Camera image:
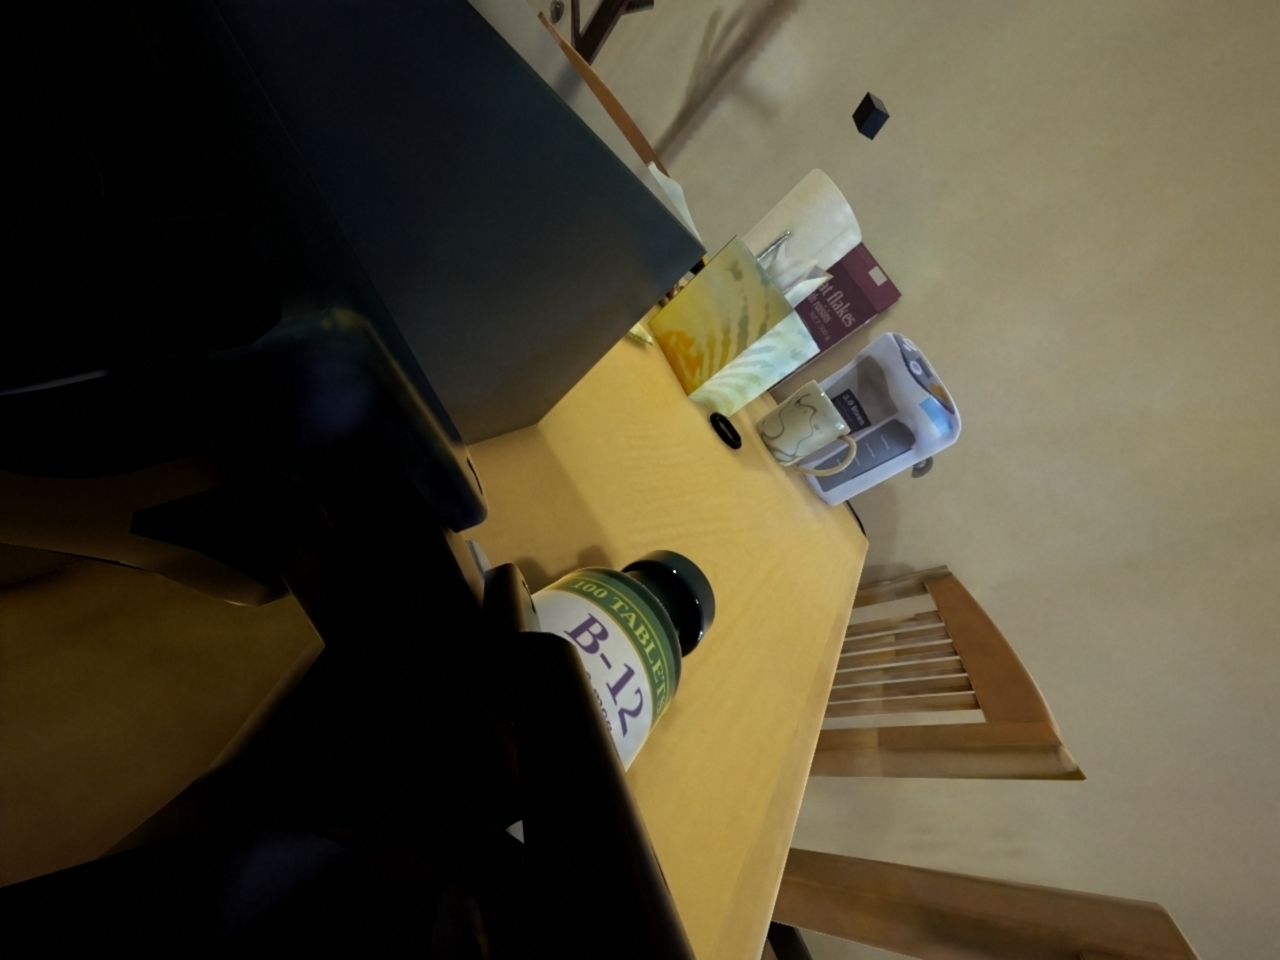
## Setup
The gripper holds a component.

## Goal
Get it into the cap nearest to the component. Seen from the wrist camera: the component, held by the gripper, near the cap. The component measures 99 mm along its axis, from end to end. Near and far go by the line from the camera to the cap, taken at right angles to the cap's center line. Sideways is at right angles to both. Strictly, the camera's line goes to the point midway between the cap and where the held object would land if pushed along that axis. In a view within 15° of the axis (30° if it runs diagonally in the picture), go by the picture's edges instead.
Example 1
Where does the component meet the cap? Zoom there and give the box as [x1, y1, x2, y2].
[550, 550, 720, 720]
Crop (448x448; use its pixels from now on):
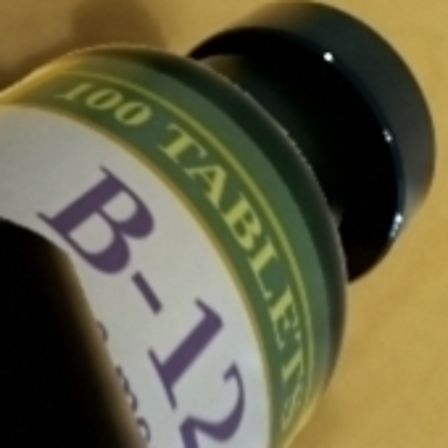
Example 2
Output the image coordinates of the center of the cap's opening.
(270, 163)
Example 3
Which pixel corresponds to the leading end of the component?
(248, 158)
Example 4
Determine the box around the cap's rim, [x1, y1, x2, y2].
[179, 57, 372, 267]
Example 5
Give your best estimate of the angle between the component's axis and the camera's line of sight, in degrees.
39 deg
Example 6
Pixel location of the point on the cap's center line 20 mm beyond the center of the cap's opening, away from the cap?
(196, 232)
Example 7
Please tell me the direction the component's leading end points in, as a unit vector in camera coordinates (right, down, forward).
[0.48, -0.13, 0.87]
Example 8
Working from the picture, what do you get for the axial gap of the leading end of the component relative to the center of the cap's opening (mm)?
1.1 mm
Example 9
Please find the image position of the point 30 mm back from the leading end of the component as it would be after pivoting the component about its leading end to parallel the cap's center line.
(123, 269)
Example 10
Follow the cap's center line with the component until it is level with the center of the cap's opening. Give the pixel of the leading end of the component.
(251, 155)
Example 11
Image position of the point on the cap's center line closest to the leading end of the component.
(266, 166)
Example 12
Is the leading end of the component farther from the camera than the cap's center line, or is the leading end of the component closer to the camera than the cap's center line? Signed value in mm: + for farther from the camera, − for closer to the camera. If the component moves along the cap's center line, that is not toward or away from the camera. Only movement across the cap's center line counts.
1.7
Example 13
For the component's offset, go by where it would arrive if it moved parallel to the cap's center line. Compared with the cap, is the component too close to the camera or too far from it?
Too far
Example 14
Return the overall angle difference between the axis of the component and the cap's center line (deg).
1 deg
